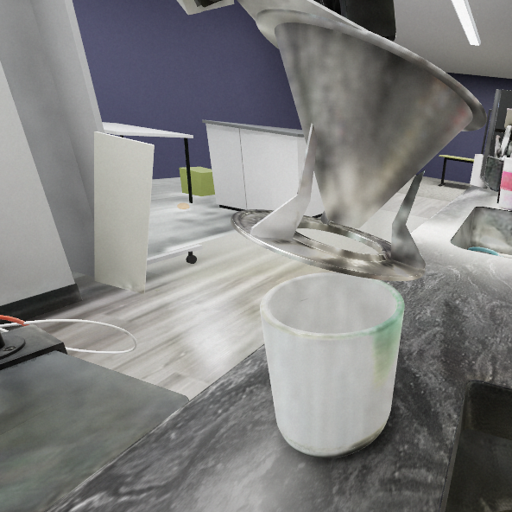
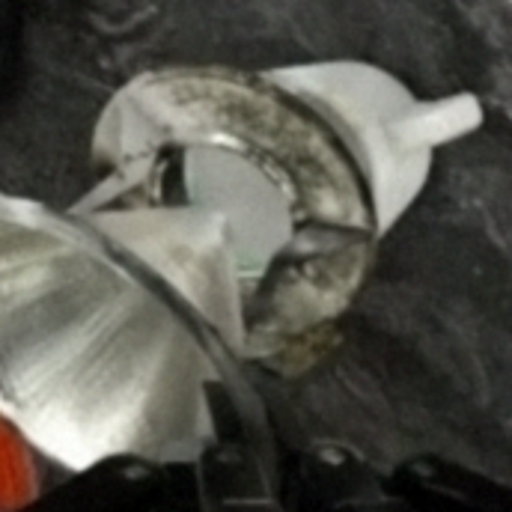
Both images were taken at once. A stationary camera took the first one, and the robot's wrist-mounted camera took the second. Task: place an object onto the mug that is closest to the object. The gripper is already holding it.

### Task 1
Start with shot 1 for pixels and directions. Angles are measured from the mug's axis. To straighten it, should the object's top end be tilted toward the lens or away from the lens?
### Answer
Toward the lens, 5.1 degrees.
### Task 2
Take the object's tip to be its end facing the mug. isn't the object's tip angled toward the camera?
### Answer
yes
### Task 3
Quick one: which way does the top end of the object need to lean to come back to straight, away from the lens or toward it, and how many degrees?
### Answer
Toward the lens, 5.1°
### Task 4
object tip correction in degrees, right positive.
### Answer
13.6
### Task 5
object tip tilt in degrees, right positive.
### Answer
-13.6
